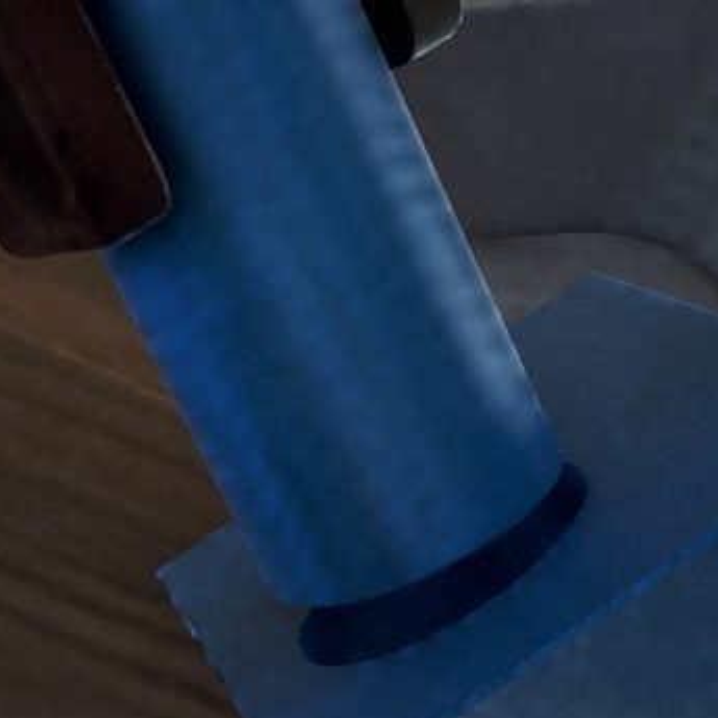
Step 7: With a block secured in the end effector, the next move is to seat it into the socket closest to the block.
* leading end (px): (415, 523)
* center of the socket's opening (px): (439, 561)
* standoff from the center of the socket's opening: 4.6 mm
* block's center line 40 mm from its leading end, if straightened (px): (177, 156)
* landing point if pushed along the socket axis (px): (441, 562)
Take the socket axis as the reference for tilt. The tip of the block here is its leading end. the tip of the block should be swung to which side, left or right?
right
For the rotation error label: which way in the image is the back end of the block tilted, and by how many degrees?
Right, 7°
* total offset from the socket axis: 0.6 mm
